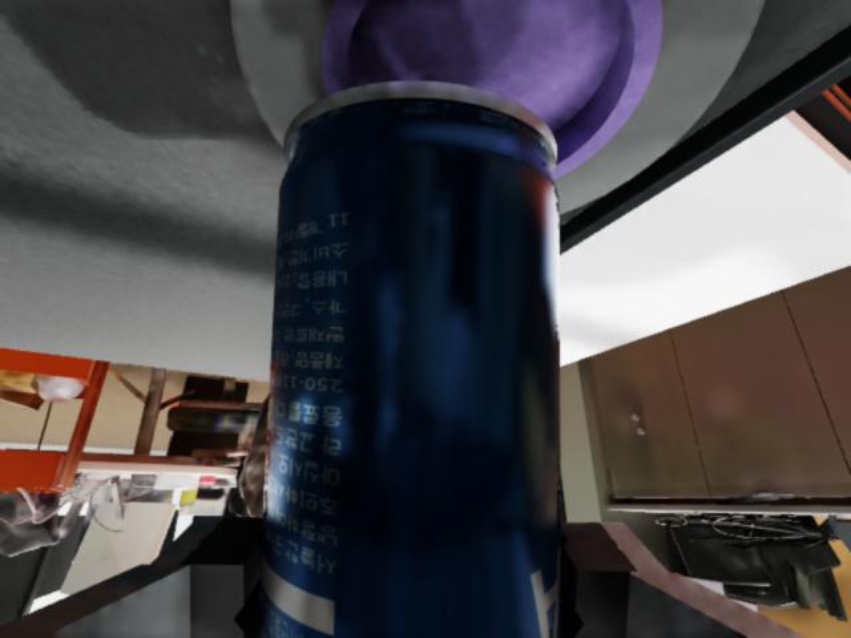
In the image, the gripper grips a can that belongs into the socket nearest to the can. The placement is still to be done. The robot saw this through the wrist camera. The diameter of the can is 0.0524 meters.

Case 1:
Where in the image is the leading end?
x=420, y=162
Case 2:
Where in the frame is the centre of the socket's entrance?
x=484, y=95
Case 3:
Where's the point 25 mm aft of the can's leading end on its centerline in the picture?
x=418, y=286
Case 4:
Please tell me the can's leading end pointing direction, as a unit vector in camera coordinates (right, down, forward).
[0.02, -1.00, 0.08]
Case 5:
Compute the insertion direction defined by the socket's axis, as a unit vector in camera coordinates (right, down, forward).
[0.00, -0.92, 0.40]
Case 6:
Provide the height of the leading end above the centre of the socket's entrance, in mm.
15.8 mm
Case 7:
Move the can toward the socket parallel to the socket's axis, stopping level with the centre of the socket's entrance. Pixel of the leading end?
x=421, y=105
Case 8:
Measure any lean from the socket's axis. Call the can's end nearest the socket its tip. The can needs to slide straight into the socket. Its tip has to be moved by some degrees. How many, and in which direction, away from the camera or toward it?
19 degrees, away from the camera.
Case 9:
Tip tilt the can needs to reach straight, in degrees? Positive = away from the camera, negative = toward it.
+19°
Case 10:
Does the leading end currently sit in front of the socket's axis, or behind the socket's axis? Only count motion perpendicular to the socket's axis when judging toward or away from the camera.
Behind
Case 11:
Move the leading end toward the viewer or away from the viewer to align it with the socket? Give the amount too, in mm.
Toward, 1.3 mm
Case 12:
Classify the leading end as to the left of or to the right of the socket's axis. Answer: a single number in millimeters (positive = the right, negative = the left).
-13.4
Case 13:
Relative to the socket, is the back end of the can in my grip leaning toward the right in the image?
No
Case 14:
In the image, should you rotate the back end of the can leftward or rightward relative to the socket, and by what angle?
Rightward, 3°
